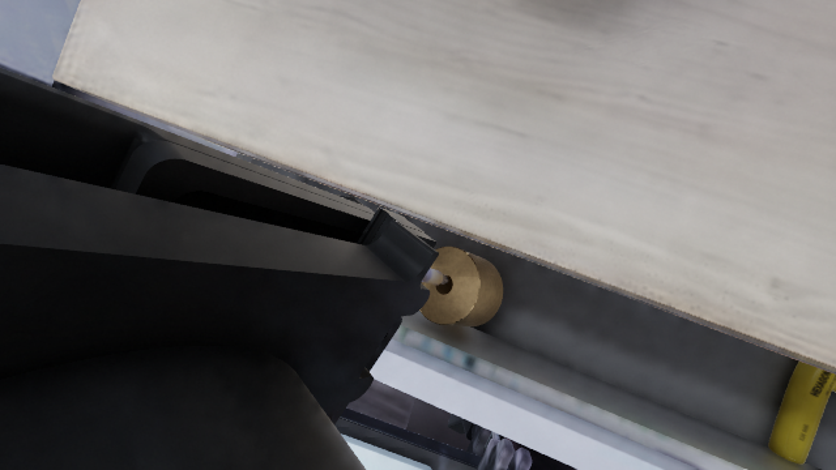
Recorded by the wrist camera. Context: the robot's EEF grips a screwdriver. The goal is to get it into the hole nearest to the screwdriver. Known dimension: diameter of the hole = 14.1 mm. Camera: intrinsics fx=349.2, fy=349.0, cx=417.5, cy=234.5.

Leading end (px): [447, 280]
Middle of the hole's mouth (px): [444, 284]
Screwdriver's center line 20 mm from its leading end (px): [431, 276]
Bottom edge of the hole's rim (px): [441, 294]
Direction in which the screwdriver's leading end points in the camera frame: [0.58, 0.24, 0.78]
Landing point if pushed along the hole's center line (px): [447, 280]

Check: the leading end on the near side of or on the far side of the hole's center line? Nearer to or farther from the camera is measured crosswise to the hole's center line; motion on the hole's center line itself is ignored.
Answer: Near side
